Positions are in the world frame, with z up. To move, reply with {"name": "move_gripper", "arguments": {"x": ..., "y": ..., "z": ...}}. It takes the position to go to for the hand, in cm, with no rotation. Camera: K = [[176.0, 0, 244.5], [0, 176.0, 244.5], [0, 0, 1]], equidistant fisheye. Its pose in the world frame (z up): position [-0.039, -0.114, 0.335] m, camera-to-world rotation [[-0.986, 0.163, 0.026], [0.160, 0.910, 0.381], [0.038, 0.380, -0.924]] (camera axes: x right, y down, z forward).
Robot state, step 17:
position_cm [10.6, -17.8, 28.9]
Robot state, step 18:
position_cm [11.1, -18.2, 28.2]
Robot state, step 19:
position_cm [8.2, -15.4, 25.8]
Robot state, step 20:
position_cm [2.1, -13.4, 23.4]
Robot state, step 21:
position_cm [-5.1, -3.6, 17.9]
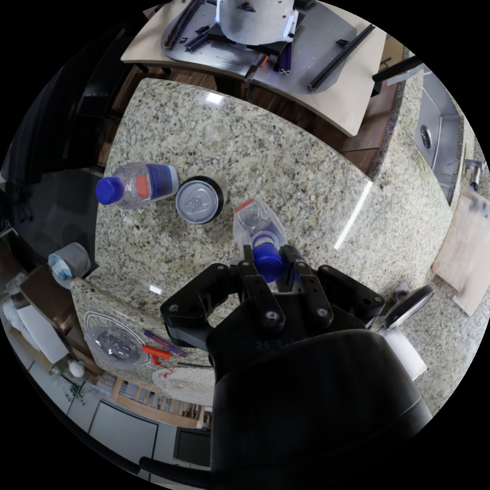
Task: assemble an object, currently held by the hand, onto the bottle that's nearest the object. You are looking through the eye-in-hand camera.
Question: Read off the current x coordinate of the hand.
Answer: -5.1
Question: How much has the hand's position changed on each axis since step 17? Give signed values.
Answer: [-15.7, 14.2, -11.0]
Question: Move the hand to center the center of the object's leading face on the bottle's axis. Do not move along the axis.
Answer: {"name": "move_gripper", "arguments": {"x": -5.5, "y": -3.9, "z": 17.9}}
